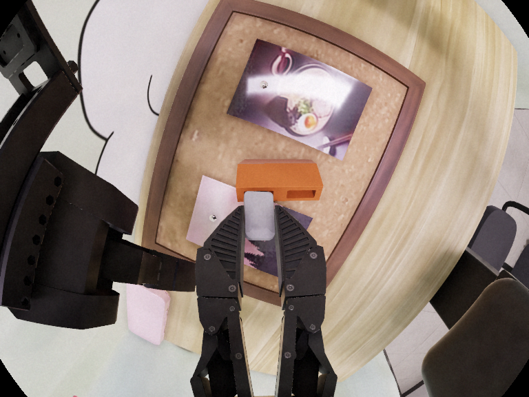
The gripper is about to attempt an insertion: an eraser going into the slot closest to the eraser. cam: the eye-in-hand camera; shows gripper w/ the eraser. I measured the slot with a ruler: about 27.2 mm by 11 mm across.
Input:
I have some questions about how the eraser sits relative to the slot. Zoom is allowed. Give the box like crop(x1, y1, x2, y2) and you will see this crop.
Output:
crop(210, 160, 310, 260)
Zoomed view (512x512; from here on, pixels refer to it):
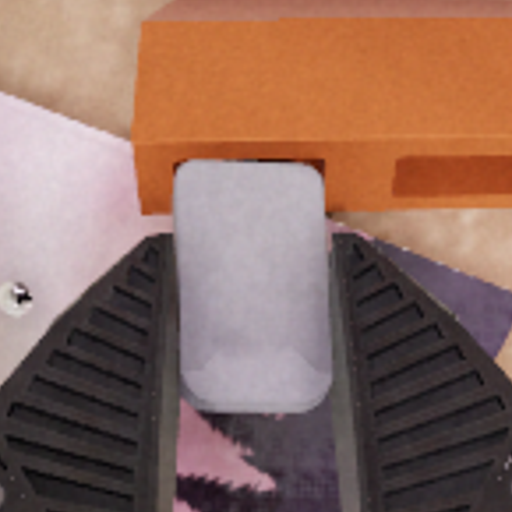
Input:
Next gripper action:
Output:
Swing the eraser's back end 8° nearer to the camera, pivoting on its leading end. Roll it 8° anticlockwise, as seen from its back end. Move the eraser 6.1 mm further from the camera. Then guide it straight in.
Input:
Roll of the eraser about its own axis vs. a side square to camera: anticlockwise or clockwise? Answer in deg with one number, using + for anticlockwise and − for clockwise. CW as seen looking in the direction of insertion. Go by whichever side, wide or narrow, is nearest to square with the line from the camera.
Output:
-9
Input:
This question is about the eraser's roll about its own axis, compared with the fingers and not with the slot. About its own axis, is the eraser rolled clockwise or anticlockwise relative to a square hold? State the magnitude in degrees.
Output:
Clockwise, 8°
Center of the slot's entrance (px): (249, 180)
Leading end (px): (246, 174)
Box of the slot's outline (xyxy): [172, 157, 326, 201]
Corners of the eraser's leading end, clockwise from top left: (179, 156), (318, 161), (308, 191), (176, 186)
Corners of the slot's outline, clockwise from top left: (172, 160), (326, 157), (323, 198), (176, 201)
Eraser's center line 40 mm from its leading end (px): (256, 387)
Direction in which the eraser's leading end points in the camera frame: [-0.05, -0.84, 0.54]
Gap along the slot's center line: 4.1 mm
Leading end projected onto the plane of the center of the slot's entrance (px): (245, 157)
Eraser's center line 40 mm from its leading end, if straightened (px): (250, 371)
